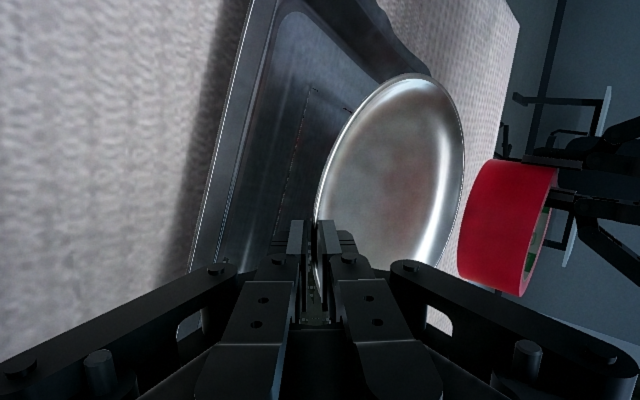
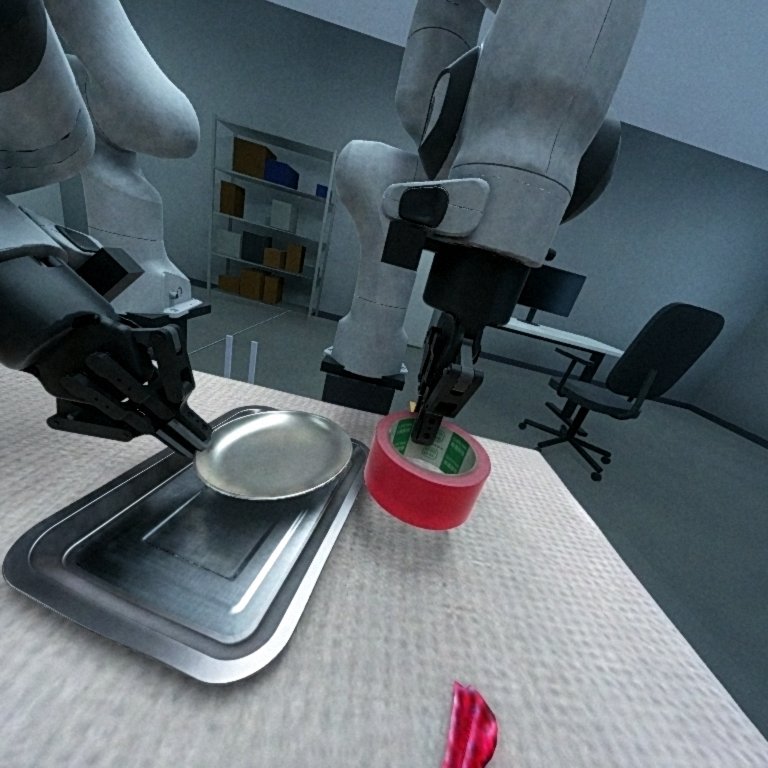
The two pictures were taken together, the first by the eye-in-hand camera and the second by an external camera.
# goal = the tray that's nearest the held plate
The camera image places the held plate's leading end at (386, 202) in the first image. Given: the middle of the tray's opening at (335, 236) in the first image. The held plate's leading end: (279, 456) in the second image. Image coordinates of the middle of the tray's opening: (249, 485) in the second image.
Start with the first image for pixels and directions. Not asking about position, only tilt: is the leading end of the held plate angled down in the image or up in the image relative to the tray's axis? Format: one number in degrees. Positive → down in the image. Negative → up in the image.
-2
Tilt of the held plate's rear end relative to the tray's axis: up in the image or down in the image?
Down
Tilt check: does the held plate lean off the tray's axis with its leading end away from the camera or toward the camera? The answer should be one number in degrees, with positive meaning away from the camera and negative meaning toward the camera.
+7
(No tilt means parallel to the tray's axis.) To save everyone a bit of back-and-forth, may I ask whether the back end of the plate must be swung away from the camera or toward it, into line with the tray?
Away
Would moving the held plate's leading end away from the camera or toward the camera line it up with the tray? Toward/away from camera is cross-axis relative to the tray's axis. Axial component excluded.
Toward
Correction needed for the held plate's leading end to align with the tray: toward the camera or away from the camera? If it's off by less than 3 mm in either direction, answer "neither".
Toward
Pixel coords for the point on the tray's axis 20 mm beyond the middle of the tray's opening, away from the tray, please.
(364, 245)
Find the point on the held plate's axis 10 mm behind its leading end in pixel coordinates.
(401, 206)
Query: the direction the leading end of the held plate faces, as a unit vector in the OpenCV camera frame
[-0.70, -0.22, 0.68]
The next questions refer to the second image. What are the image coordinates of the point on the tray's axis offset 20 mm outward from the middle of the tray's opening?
(251, 467)
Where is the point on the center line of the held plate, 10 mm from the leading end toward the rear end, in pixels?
(279, 447)
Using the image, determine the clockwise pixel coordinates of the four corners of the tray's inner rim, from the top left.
(4, 557), (249, 407), (369, 449), (250, 675)
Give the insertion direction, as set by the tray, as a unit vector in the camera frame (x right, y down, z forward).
[-0.25, 0.90, 0.37]
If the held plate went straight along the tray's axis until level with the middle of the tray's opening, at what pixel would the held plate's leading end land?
(276, 472)
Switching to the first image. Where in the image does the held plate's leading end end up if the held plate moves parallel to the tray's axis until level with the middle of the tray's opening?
(356, 195)
